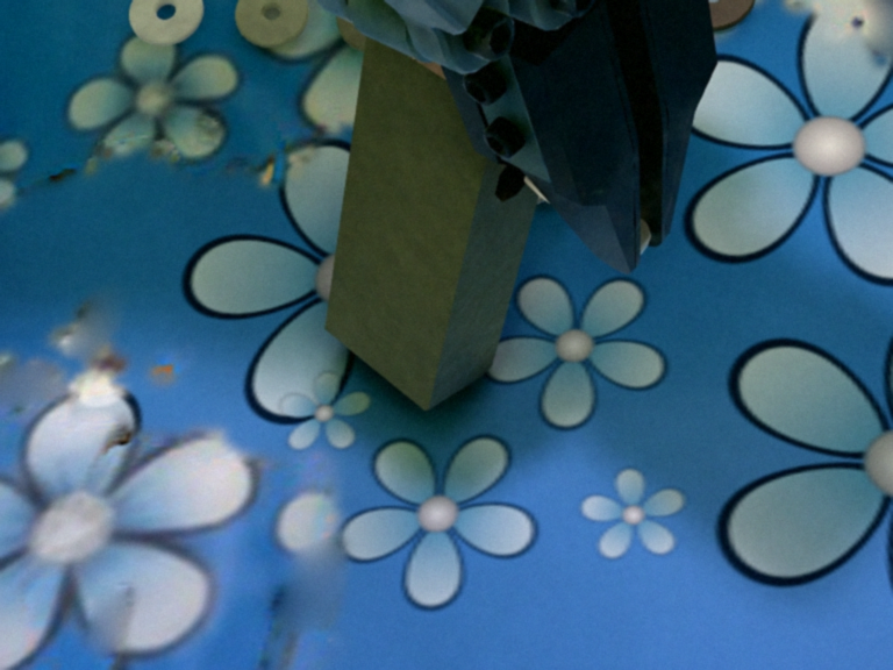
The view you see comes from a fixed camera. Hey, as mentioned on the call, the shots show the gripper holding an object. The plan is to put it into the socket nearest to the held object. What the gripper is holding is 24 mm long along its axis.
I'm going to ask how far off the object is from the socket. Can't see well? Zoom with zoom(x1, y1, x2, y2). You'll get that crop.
zoom(450, 120, 660, 330)
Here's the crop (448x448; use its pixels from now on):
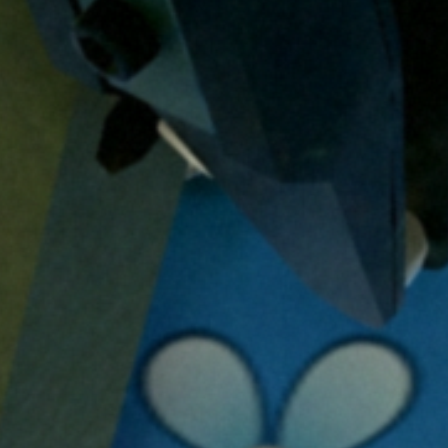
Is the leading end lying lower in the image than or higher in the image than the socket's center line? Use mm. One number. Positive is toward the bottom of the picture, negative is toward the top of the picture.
-1.6
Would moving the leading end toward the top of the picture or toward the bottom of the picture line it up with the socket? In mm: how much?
1.6 mm down
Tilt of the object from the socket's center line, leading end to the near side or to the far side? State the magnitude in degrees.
1.1° to the near side
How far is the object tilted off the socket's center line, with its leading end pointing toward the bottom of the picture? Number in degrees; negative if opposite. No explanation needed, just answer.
0.5
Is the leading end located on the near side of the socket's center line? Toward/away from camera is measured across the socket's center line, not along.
no
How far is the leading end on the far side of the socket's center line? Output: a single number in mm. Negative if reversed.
4.1
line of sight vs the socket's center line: 62.9°
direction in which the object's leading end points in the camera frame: [-0.73, -0.55, 0.41]
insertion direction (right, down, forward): [-0.72, -0.55, 0.43]
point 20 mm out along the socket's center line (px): (338, 251)
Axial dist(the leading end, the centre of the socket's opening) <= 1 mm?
yes
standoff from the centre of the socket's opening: 0.1 mm
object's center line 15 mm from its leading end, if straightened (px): (318, 212)
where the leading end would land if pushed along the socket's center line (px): (170, 115)
